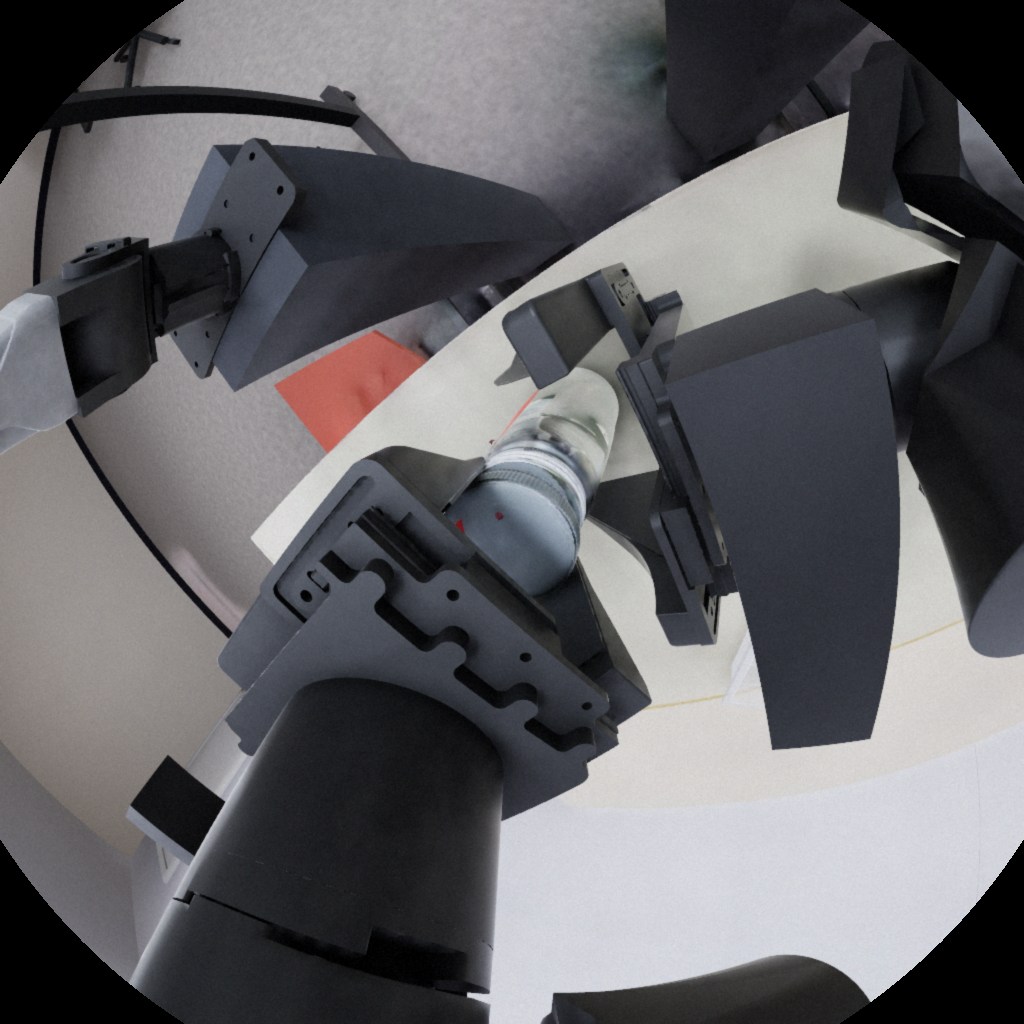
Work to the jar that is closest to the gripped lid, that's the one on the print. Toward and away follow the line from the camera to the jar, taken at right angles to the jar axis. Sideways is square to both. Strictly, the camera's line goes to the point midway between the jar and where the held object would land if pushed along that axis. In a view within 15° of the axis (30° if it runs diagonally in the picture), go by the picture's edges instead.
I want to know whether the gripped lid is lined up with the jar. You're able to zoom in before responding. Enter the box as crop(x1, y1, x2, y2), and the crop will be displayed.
crop(430, 440, 620, 630)
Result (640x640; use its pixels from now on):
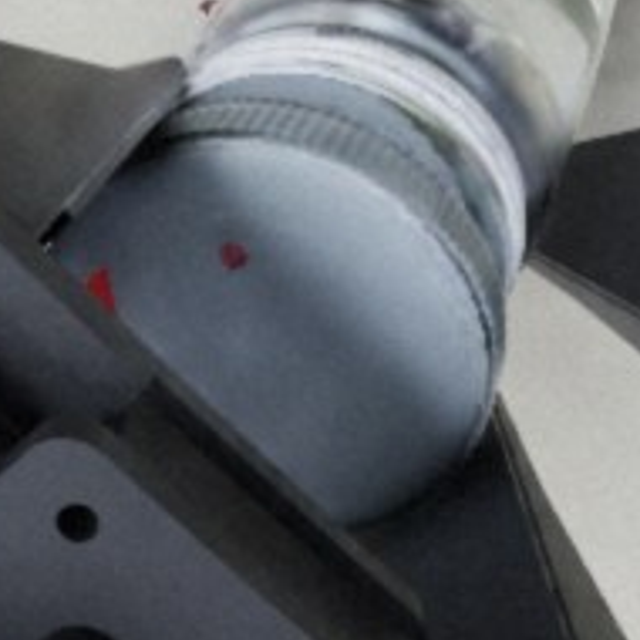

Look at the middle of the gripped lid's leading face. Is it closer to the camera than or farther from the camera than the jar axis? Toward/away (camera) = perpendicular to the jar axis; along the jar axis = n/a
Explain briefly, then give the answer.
Leading end at [280, 308], jar at [317, 238]
Gap along the axis ≈ 6.7 mm
Pushed straight on, it lands at [298, 273]
Its miss has a component of 40.0 px farther from the camera
Scale that way ≈ 6.44 px/mm
Offset = 40.0 / 6.44 = 6.2 mm
=> farther

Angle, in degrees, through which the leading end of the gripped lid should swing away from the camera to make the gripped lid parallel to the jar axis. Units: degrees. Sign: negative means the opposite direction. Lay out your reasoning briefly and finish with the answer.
If it were straight, the gripped lid would be seen about 44° from end-on
It's seen about 34° from end-on
Its rear end leans 44 - 34 = 10° closer to the camera, so its leading end points farther from the camera
=> -10

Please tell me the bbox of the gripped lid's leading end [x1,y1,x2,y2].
[69, 95, 507, 492]

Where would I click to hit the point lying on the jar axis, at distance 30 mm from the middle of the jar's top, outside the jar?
[228, 410]

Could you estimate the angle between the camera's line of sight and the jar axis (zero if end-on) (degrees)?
40°

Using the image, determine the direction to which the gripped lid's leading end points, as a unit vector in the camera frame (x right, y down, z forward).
[0.27, -0.45, 0.85]

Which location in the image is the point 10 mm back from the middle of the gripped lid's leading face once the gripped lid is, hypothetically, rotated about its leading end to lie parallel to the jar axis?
[251, 363]
